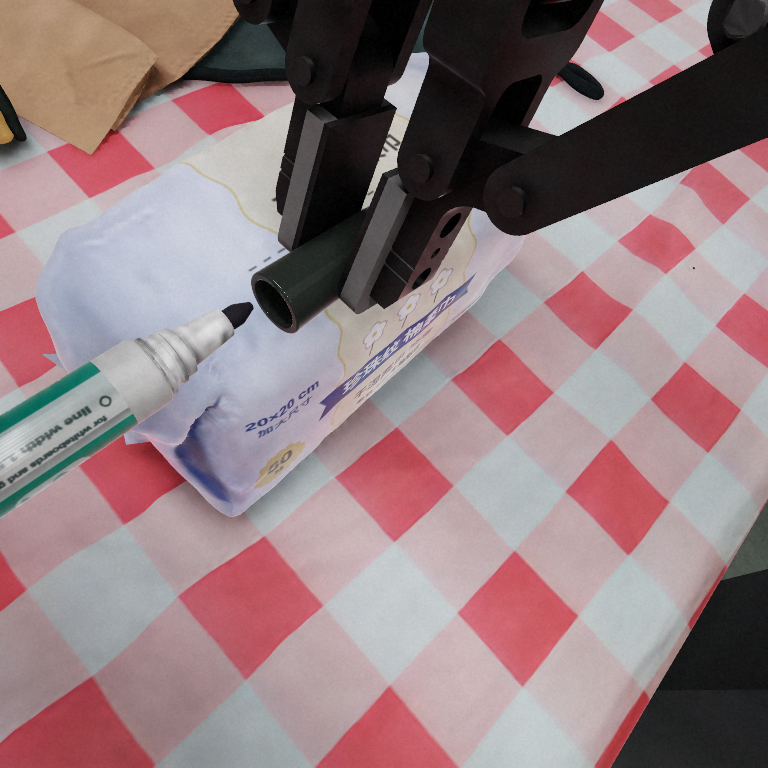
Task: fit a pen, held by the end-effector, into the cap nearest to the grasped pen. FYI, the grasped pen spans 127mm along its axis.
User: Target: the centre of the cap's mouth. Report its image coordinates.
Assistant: [273, 304]
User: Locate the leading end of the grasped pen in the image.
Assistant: [251, 305]
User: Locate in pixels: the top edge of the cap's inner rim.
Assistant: [257, 281]
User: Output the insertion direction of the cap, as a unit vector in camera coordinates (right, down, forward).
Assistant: [0.68, -0.58, 0.44]
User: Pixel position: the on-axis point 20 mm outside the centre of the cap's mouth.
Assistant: [203, 353]
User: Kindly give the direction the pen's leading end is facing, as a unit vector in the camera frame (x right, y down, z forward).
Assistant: [0.69, -0.57, 0.44]
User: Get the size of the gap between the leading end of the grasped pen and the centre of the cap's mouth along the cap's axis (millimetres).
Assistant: 4 mm
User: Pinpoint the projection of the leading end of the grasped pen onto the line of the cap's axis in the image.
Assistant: [260, 313]
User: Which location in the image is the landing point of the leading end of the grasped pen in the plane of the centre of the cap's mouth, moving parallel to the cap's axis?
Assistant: [264, 296]
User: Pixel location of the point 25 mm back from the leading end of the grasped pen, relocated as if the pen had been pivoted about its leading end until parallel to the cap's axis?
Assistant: [159, 367]
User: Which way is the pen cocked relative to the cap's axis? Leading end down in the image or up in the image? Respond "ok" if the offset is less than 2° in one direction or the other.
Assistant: ok
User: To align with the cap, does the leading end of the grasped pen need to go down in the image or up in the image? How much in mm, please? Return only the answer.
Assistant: down, 3 mm
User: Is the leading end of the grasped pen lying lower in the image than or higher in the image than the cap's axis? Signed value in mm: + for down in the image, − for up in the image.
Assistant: -3
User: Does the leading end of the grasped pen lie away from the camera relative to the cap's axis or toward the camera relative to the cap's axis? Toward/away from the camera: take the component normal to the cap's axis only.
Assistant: away
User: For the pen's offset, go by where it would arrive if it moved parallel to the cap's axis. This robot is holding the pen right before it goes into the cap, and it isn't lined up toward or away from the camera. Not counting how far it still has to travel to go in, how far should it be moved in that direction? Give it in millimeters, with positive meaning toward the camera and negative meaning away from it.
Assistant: +1 mm
